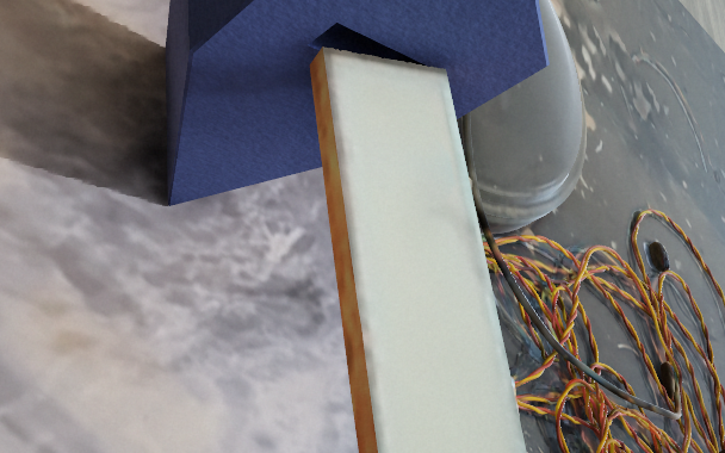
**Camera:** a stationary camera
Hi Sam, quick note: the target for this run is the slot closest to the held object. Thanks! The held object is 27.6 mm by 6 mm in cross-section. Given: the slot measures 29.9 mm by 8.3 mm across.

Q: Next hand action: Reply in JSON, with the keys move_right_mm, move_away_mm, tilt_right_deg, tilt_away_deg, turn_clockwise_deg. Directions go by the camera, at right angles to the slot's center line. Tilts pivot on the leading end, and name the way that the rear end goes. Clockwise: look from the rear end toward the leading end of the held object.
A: {"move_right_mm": 0.0, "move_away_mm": 0.2, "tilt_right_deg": 0, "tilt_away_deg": -2, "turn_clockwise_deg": 16}
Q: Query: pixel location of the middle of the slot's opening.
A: (378, 60)
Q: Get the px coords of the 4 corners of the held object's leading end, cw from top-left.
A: (322, 46), (445, 68), (430, 84), (309, 63)
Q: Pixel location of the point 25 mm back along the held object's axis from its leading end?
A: (398, 179)
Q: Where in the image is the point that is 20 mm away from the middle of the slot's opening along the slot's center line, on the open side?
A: (392, 147)
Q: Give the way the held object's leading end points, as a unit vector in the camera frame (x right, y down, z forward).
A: [-0.11, -0.89, 0.45]
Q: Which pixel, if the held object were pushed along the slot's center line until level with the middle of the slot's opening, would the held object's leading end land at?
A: (377, 59)
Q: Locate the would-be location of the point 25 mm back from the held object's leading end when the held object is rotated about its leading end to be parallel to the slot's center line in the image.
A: (396, 178)
